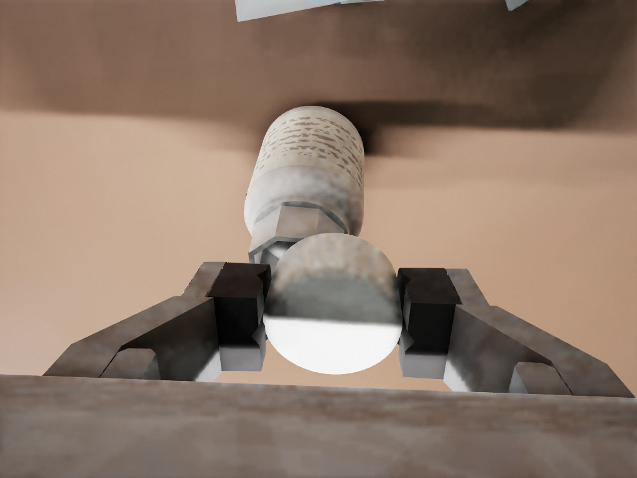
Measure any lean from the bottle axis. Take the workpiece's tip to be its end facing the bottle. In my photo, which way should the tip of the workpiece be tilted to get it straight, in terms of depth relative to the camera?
Toward the camera
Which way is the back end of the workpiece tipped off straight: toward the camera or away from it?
The back end is tipped toward the camera.
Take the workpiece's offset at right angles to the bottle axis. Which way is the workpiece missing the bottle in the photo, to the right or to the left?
It's missing it to the right.
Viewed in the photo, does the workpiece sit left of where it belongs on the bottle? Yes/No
No
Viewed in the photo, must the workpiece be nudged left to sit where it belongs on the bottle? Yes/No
Yes
